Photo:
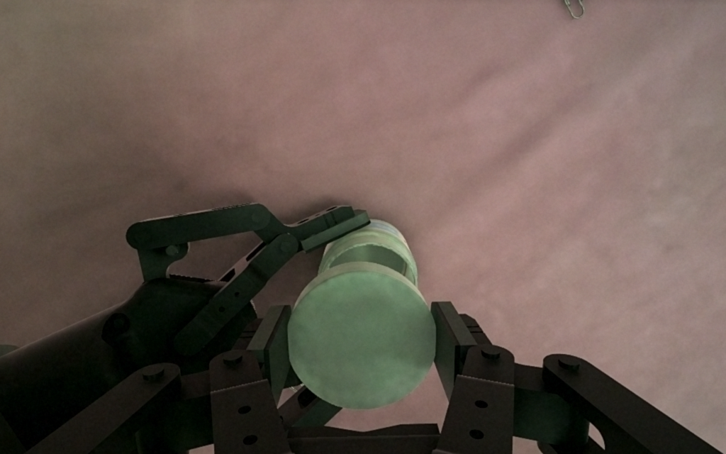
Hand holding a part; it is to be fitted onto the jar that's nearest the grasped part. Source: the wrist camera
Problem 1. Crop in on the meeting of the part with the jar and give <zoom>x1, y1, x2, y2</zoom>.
<zoom>210, 160, 460, 410</zoom>
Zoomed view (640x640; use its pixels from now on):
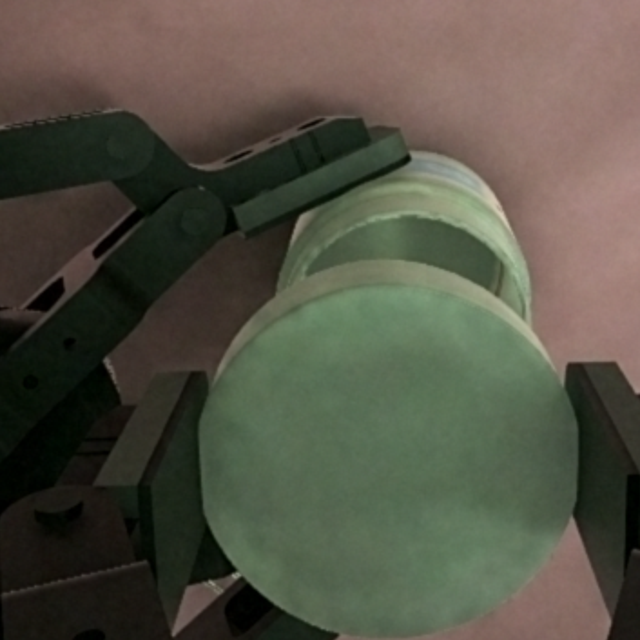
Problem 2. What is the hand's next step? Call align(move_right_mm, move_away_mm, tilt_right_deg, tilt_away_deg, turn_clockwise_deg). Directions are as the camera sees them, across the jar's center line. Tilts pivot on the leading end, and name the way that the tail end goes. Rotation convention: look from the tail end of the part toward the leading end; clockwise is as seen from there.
align(3.5, -4.0, 0, 1, 0)
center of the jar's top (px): (403, 331)
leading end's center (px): (386, 428)
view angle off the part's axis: 26 deg
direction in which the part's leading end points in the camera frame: [0.00, -0.21, 0.98]
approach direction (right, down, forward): [-0.01, -0.22, 0.98]
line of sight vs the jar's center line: 22 deg
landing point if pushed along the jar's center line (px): (385, 352)
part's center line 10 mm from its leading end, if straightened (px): (386, 460)
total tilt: 1 deg
